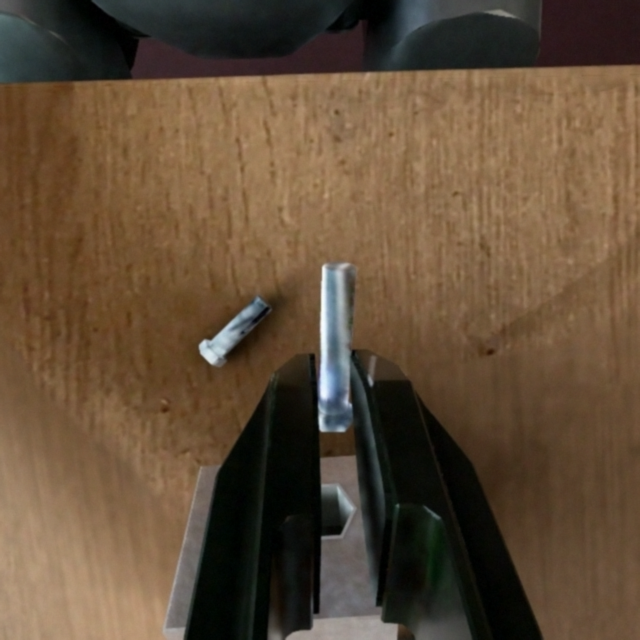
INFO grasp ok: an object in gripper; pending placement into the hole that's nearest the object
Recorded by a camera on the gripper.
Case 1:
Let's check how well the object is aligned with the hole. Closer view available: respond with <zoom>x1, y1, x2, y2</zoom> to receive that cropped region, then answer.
<zoom>210, 280, 550, 620</zoom>
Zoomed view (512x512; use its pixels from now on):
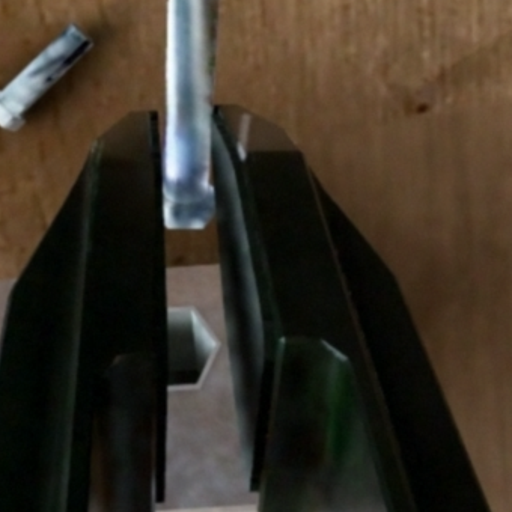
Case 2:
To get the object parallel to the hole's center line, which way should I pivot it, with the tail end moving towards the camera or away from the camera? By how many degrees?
Towards, 12 degrees
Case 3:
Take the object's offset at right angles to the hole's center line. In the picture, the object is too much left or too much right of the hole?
Too much right
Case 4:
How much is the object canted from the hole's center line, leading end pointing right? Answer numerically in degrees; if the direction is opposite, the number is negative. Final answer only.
-7
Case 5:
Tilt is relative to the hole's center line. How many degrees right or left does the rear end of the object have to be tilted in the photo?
7° left.
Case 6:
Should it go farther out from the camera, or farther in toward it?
Farther in toward the camera, 2.6 mm.
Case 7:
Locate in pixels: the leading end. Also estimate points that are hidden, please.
(184, 211)
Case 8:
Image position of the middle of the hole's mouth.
(172, 346)
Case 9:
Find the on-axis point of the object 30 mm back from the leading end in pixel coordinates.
(192, 46)
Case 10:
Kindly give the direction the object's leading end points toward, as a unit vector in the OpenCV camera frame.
[-0.03, 0.92, 0.39]
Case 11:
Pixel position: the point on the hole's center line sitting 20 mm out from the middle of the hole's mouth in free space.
(164, 283)
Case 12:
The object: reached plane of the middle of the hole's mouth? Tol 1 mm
No
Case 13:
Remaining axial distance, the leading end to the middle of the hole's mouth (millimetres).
35.3 mm
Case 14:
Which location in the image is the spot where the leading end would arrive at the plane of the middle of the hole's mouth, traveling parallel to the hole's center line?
(194, 332)
